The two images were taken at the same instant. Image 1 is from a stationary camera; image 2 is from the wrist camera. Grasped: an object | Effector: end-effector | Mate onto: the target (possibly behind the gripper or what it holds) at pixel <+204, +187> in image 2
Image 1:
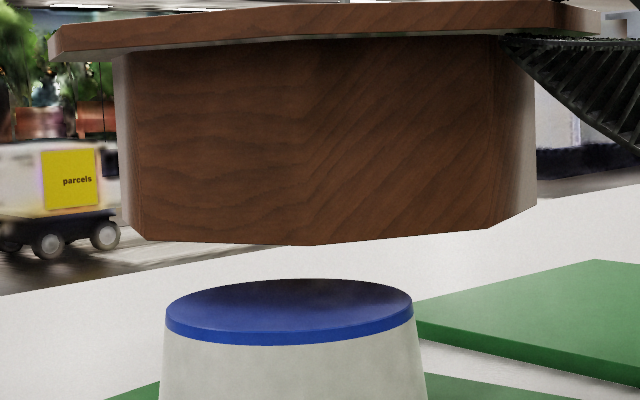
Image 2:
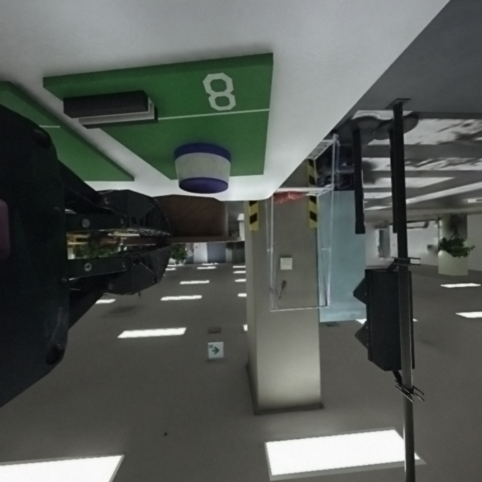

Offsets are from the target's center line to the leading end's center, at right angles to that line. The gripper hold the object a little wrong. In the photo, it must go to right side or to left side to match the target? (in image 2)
Right side

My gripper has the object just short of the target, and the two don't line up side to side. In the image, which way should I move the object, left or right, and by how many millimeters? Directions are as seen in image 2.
Right, 25.4 mm

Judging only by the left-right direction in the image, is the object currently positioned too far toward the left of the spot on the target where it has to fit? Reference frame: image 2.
Yes

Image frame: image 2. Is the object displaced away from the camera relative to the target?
Yes

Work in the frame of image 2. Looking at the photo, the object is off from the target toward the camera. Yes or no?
No

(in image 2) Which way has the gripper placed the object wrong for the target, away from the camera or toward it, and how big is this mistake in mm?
Away from the camera, 20.6 mm.
